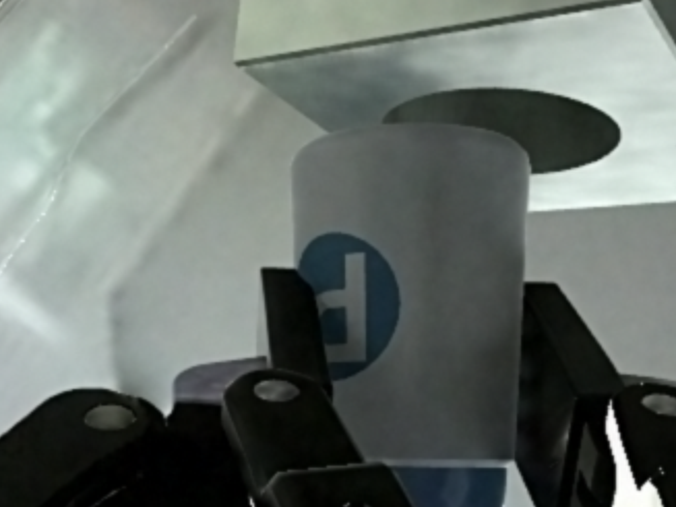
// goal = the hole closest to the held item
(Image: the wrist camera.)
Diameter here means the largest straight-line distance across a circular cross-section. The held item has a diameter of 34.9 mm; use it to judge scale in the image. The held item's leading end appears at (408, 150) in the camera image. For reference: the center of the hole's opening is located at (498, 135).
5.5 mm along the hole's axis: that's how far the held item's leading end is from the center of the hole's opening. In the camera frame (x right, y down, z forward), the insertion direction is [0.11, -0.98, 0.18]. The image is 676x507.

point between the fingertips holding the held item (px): (399, 337)
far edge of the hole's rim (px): (491, 174)
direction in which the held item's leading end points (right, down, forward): [0.01, -1.00, 0.09]
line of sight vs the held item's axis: 75.2°
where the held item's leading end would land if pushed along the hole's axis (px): (411, 115)
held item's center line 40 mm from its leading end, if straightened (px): (383, 421)
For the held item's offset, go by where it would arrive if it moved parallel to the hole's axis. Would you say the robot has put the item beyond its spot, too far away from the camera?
No
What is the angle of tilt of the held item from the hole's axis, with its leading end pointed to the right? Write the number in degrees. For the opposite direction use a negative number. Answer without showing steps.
-4.6
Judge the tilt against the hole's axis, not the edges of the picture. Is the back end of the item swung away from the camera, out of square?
Yes
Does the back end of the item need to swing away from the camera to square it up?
No
